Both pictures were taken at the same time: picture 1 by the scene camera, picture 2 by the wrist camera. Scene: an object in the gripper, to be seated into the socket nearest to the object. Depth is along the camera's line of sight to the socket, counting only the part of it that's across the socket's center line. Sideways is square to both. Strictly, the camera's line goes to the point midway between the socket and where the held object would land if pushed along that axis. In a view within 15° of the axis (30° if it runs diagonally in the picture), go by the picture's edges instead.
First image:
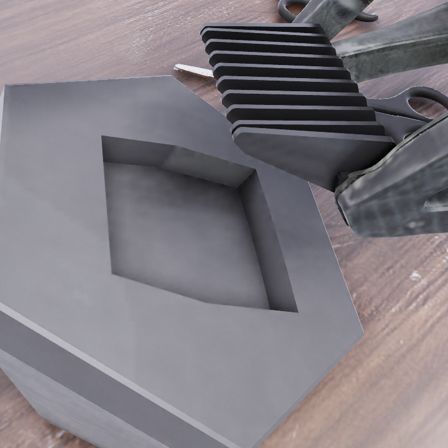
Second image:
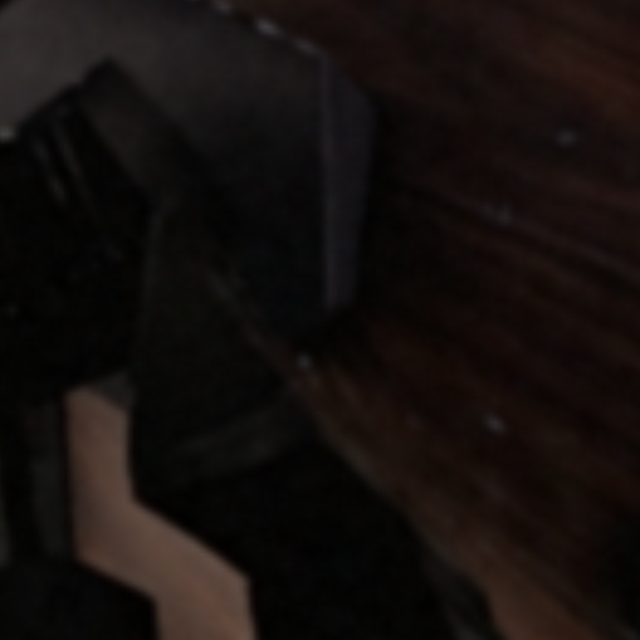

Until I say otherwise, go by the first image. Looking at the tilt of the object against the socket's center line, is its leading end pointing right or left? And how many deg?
left, 1.0°

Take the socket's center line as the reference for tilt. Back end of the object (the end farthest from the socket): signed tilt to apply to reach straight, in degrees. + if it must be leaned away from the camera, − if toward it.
-7.3°

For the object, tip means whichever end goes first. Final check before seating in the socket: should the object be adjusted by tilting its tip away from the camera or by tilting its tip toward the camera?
It should be adjusted by tilting its tip 7.3° away from the camera.

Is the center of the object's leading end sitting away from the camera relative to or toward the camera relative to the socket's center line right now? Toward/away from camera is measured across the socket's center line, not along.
away

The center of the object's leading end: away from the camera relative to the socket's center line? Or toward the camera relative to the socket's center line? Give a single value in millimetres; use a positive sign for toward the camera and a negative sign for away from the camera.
-4.4

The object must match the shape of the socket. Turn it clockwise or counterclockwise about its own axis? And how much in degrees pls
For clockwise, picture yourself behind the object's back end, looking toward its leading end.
counterclockwise, 3.2°

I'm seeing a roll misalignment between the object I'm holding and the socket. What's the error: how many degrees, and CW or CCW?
3.2° CW

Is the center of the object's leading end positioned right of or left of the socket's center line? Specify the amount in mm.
right, 2.1 mm

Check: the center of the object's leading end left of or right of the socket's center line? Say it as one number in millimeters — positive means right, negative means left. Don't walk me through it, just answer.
2.1
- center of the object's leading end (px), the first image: (293, 131)
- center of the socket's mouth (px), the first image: (200, 218)
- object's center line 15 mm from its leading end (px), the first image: (338, 86)
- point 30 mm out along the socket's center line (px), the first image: (263, 151)
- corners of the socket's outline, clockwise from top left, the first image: (100, 122), (257, 169), (300, 313), (112, 293)
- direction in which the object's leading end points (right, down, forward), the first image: [-0.60, 0.60, 0.53]
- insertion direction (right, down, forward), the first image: [-0.54, 0.56, 0.63]
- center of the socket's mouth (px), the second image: (105, 197)
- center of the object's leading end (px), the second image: (65, 256)
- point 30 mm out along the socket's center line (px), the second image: (61, 232)
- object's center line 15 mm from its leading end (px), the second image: (45, 286)
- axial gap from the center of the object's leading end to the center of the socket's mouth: 37.4 mm
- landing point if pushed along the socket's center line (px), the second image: (120, 208)
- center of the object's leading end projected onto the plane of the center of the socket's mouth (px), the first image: (212, 215)

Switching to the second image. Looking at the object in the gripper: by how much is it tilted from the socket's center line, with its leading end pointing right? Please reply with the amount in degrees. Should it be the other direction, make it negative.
-7.1

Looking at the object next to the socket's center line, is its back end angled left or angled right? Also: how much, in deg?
right, 7.1°

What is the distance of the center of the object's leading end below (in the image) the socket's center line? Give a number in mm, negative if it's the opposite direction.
2.7
